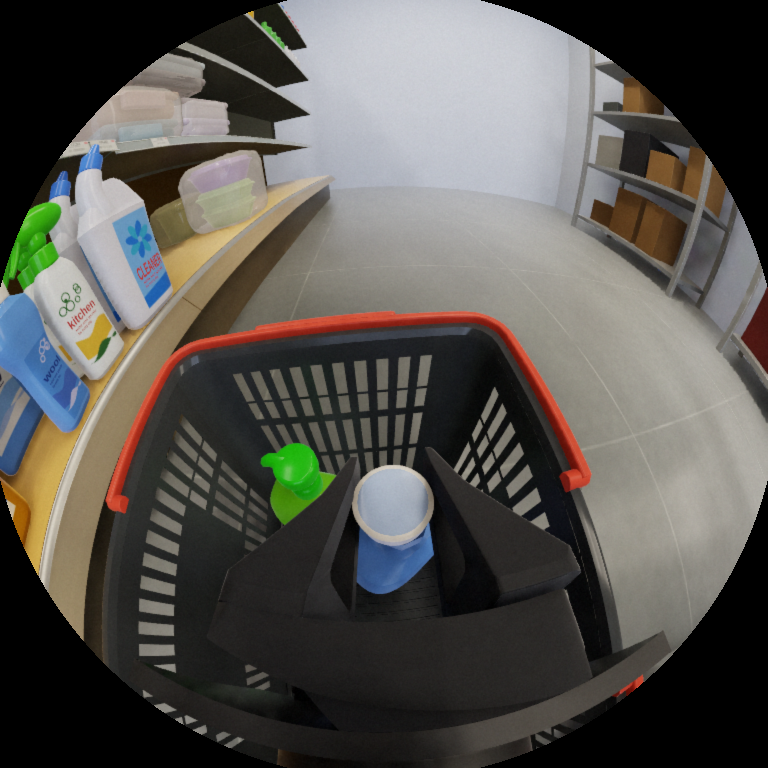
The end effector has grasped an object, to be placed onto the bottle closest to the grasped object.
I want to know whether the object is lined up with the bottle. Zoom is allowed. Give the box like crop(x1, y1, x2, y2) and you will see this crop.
crop(320, 450, 460, 590)
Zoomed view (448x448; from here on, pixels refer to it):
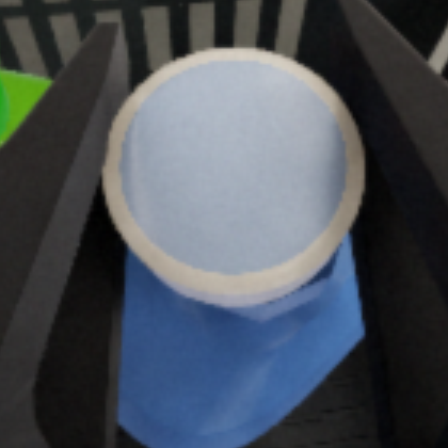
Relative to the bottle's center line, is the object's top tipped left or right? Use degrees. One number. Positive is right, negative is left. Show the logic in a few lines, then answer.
Lower end at (235, 200)
20 mm back along its center line: (233, 166)
If it were straight, that would be at (237, 153)
The difference has a component of 3.8 px left
At about 8.89 px/mm, that's 3.8 / 8.89 = 0.4 mm
Its top leans asin(0.4 / 20) = 1° that way, so its lower end points right
=> -1
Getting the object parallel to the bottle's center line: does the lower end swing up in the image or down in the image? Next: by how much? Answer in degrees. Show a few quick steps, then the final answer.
Lower end at (235, 200)
20 mm back along its center line: (233, 166)
If it were straight, that would be at (237, 153)
The difference has a component of 13.1 px down in the image
At about 8.19 px/mm, that's 13.1 / 8.19 = 1.6 mm
Its top leans asin(1.6 / 20) = 5° that way, so its lower end points up in the image
=> Down, 5°
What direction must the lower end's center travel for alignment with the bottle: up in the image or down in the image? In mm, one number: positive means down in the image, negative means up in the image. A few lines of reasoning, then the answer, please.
Lower end at (235, 200), bottle at (262, 218)
Gap along the axis ≈ 2.9 mm
Pushed straight on, it lands at (235, 205)
Its miss has a component of 14.1 px up in the image
Scale that way ≈ 6.86 px/mm
Offset = 14.1 / 6.86 = 2.1 mm
=> 2.1
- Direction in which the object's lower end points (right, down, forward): [0.04, 0.62, 0.79]
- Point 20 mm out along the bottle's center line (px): (268, 176)
